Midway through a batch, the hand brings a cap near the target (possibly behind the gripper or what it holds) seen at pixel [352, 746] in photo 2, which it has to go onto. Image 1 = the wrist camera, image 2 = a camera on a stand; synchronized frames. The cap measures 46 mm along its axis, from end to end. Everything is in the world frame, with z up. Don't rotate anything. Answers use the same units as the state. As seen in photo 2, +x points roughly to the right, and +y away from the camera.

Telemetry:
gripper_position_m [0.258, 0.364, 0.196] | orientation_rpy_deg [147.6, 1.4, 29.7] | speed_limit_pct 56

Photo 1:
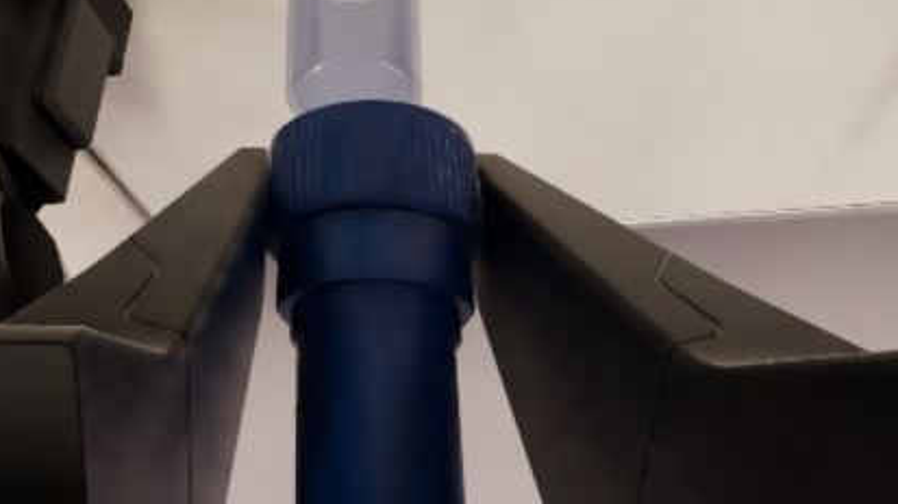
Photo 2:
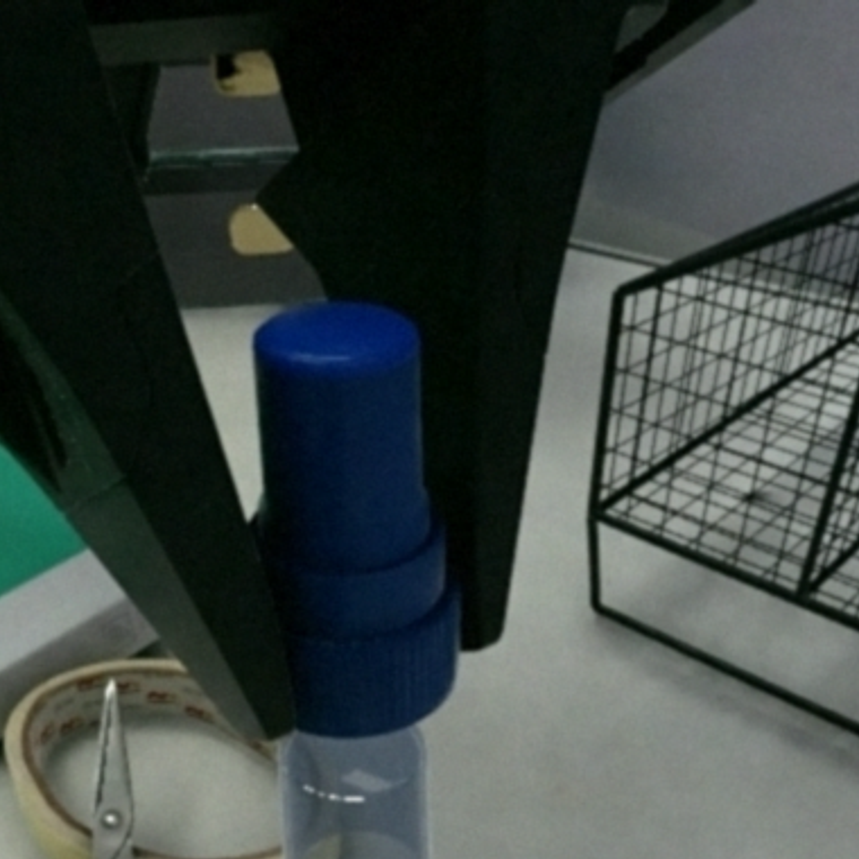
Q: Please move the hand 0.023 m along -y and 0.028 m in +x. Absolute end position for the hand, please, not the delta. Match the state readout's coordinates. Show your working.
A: Now at [0.258, 0.364, 0.196]
Move by [0.028, -0.023, 0.000]
x: 0.258 + 0.028 = 0.286
y: 0.364 - 0.023 = 0.341
z: 0.196 + 0.000 = 0.196
Answer: [0.286, 0.341, 0.196]
